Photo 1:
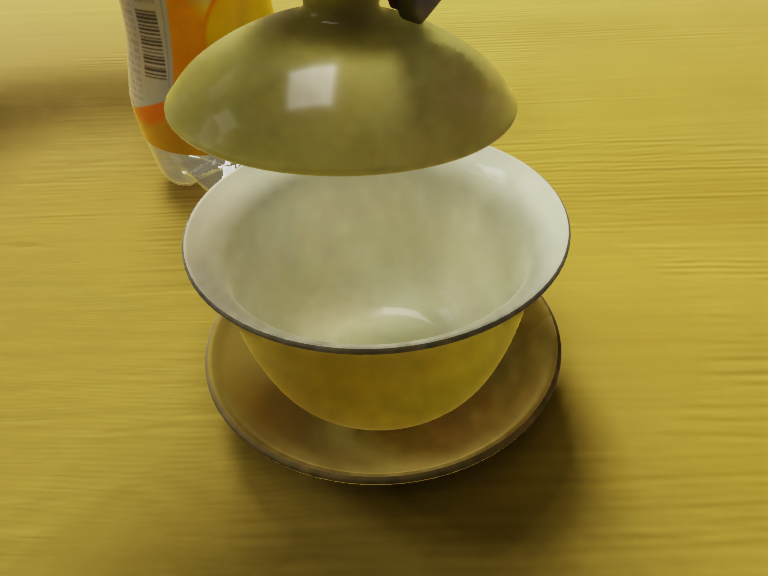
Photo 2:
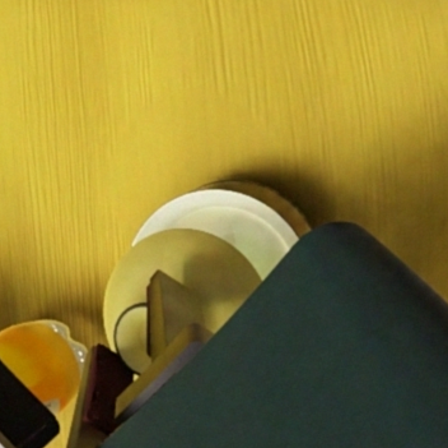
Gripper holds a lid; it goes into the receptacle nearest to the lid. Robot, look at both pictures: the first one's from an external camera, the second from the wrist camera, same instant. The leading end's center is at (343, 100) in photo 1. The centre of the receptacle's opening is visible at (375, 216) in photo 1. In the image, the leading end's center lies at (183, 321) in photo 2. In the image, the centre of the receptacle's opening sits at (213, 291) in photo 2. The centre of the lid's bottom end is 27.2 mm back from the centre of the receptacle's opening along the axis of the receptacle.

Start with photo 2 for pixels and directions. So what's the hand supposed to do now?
Tilt the lid's back end 4 degrees right and 3 degrees toward the bottom of the picture, pivoting on its leading end. Move the lid 4.3 mm right and 6.3 mm toward the top of the picture. Then guide it straight in.
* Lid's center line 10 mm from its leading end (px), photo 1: (342, 53)
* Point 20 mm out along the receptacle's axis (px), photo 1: (371, 139)
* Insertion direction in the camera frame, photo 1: [0.04, 0.77, 0.64]
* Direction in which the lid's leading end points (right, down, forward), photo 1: [-0.02, 0.81, 0.59]
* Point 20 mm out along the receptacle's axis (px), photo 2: (200, 303)
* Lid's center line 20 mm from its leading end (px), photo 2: (161, 334)
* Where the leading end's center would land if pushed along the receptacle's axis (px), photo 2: (203, 303)
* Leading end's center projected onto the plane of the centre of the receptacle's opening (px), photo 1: (351, 205)
